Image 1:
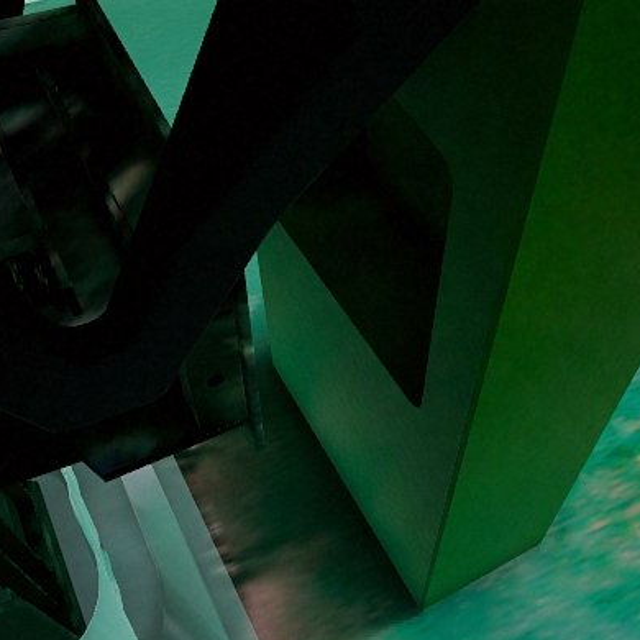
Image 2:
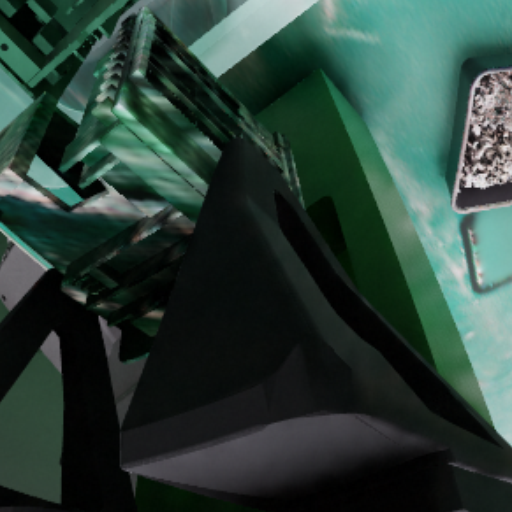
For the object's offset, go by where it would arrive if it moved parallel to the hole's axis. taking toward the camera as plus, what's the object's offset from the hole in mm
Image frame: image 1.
-5.1 mm

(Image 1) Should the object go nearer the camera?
Yes

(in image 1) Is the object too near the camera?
No

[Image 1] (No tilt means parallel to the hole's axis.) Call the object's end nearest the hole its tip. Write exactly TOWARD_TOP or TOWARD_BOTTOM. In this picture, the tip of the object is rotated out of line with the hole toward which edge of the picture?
TOWARD_BOTTOM
